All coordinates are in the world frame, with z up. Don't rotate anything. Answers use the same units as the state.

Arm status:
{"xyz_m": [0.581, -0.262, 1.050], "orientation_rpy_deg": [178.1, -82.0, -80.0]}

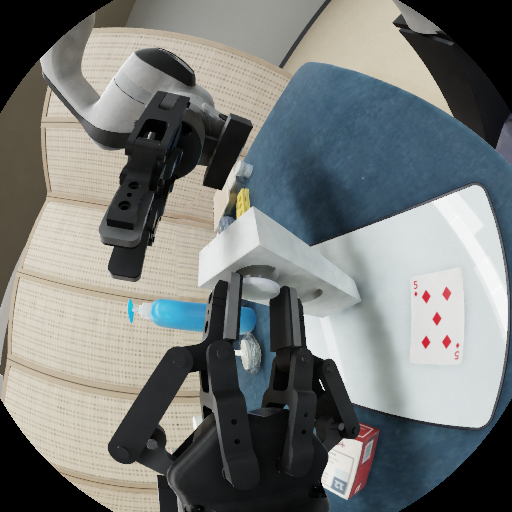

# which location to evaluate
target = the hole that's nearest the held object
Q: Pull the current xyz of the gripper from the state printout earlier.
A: [0.581, -0.262, 1.050]
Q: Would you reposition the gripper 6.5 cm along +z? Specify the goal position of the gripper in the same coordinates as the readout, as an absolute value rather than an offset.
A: [0.581, -0.262, 1.115]
